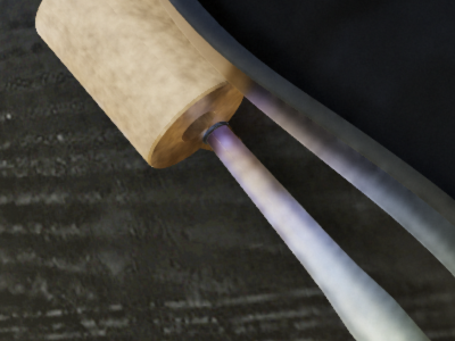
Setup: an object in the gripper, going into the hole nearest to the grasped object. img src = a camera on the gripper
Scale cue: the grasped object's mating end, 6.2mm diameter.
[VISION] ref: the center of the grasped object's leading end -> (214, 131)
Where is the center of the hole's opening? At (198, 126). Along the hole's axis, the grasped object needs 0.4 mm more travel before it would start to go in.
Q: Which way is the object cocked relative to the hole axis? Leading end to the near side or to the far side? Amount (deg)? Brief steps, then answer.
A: Leading end at (214, 131)
30 mm back along its center line: (316, 250)
If it were straight, that would be at (321, 249)
The difference has a component of 1.7 px to the near side
At about 0.67 px/mm, that's 1.7 / 0.67 = 2.5 mm
Its back end leans asin(2.5 / 30) = 5° that way, so its leading end points to the far side
Answer: 5° to the far side
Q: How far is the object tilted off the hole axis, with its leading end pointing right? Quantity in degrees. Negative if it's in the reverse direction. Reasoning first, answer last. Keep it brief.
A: Leading end at (214, 131)
30 mm back along its center line: (316, 250)
If it were straight, that would be at (321, 249)
The difference has a component of 4.7 px left
At about 5.58 px/mm, that's 4.7 / 5.58 = 0.8 mm
Its back end leans asin(0.8 / 30) = 2° that way, so its leading end points right
Answer: 2
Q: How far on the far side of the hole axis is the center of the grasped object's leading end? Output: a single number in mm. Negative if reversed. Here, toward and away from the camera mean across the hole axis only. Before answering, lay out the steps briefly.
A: Leading end at (214, 131), hole at (198, 126)
Gap along the axis ≈ 0.4 mm
Pushed straight in, it lands at (212, 130)
Its miss has a component of 12.2 px to the far side
Scale that way ≈ 1.6 px/mm
Offset = 12.2 / 1.6 = 7.6 mm
Answer: 7.6
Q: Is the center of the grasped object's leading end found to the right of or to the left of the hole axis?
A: right
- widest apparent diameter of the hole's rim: 43 px
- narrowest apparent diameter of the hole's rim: 13 px
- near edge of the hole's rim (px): (193, 121)
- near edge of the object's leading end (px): (210, 126)
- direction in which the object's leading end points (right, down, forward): [-0.58, -0.68, 0.45]
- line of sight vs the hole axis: 72°
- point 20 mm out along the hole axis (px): (270, 206)
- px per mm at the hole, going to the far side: 1.7
